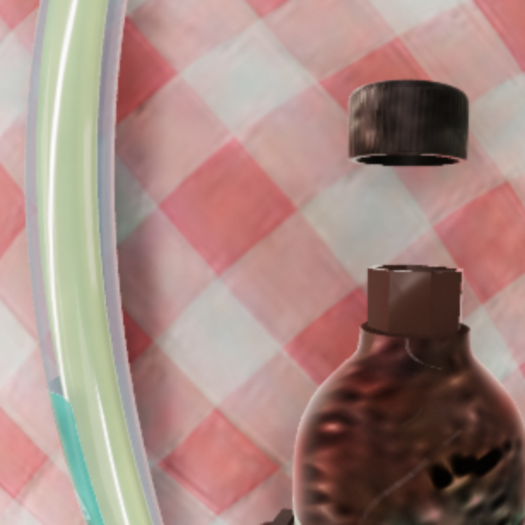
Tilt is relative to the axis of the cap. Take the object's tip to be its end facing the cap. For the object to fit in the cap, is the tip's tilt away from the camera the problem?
Yes

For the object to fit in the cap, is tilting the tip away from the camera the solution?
No

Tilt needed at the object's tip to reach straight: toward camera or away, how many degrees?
Toward, 2°

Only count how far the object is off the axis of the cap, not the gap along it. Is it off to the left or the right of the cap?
right

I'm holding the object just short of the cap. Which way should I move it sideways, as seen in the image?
Left.
